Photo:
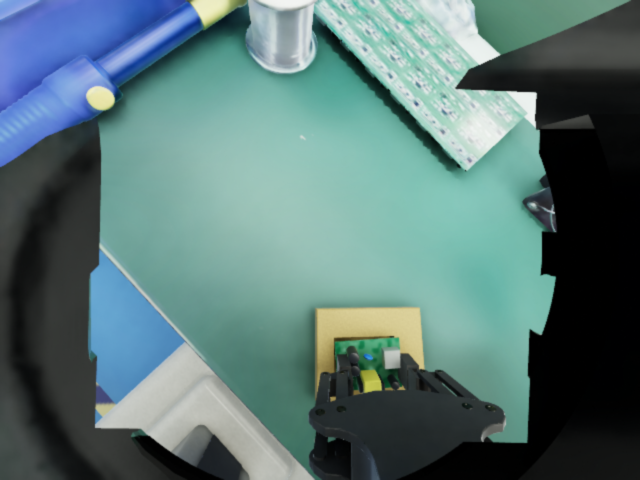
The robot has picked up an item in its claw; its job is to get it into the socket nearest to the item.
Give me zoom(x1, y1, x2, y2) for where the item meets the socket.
zoom(300, 320, 420, 440)
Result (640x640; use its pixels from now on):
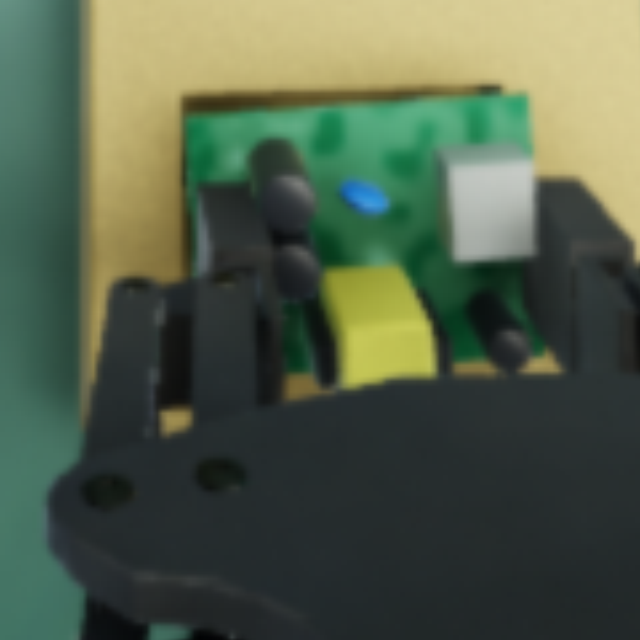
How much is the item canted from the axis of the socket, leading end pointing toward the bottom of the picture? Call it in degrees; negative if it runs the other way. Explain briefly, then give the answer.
Leading end at [363, 233]
10 mm back along its center line: [379, 267]
If it were straight, that would be at [386, 253]
The difference has a component of 14.2 px toward the bottom of the picture
At about 8.16 px/mm, that's 14.2 / 8.16 = 1.7 mm
Its tail end leans asin(1.7 / 10) = 10° that way, so its leading end points toward the top of the picture
Answer: -10
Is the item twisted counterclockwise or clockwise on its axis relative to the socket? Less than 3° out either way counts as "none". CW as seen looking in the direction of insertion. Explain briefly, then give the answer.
Across its leading end, its midline runs from [191, 245] to [535, 221]
Matched to the socket, that would run from [191, 233] to [535, 232]
So it's rolled about 4° counterclockwise
Answer: Counterclockwise
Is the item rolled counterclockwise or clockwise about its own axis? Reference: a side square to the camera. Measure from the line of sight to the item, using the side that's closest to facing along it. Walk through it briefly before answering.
Across its leading end, its midline runs from [191, 245] to [535, 221]
Square to the camera, that would run from [207, 308] to [519, 158]
So it's rolled about 21° clockwise
Answer: Clockwise
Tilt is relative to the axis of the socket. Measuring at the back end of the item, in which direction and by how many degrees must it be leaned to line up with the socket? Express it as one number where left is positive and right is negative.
-6°
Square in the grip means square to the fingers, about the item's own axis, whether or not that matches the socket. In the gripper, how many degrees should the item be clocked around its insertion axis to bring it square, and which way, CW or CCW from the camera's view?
3° CW
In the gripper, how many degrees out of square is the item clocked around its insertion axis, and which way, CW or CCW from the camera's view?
3° CCW
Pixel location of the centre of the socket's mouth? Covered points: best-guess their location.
[349, 223]
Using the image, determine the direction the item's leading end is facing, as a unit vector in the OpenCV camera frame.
[-0.02, 0.02, 1.00]
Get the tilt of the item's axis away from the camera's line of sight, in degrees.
26°
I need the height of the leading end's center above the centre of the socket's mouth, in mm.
7.5 mm
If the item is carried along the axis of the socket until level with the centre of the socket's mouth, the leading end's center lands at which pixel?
[348, 219]
